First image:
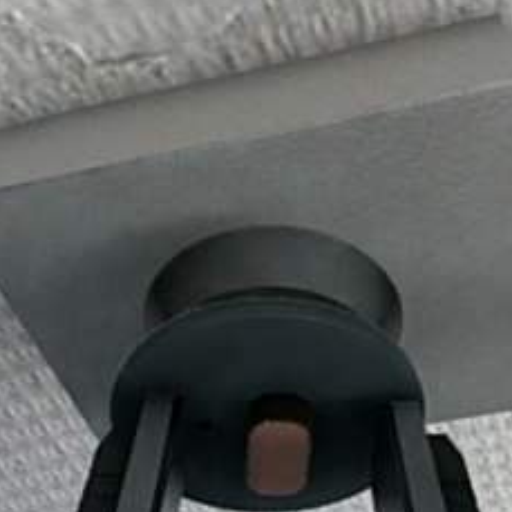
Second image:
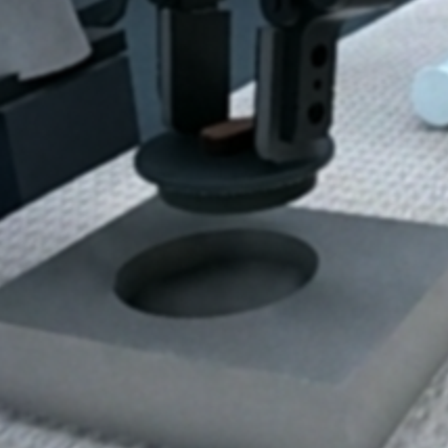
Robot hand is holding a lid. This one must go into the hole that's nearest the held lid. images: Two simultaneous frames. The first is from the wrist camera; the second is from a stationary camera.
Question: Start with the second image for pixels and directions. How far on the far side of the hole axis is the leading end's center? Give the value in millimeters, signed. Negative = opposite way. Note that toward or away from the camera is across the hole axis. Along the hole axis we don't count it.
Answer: 7.7
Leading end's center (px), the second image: [238, 185]
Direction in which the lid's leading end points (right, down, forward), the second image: [0.03, 0.93, 0.36]
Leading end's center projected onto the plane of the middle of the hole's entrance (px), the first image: [274, 289]
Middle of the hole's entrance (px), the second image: [217, 269]
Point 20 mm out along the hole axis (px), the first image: [270, 394]
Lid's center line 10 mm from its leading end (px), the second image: [235, 154]
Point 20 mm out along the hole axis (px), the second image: [209, 209]
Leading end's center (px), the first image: [270, 372]
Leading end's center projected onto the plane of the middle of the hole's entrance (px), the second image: [246, 255]
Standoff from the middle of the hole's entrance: 24.0 mm
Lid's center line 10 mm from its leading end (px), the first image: [268, 413]
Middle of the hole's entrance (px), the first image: [273, 325]
